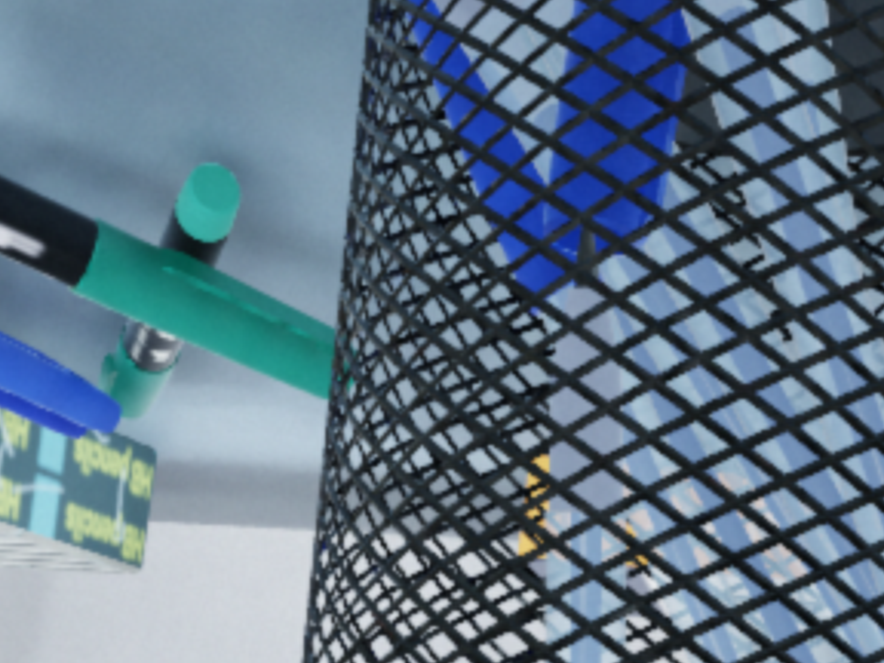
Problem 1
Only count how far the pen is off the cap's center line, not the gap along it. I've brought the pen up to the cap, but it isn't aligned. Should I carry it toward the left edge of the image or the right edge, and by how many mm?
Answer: The right edge, 1 mm

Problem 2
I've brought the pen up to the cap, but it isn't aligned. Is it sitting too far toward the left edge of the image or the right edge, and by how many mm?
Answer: The left edge, 1 mm

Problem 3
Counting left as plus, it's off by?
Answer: 1 mm

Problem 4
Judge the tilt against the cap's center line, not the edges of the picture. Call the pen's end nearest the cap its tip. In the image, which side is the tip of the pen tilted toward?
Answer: Left

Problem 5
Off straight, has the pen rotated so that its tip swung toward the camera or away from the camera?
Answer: Toward the camera

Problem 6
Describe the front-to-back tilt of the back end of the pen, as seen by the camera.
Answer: Leaning away from the camera

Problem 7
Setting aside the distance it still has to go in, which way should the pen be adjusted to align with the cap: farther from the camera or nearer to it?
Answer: Farther
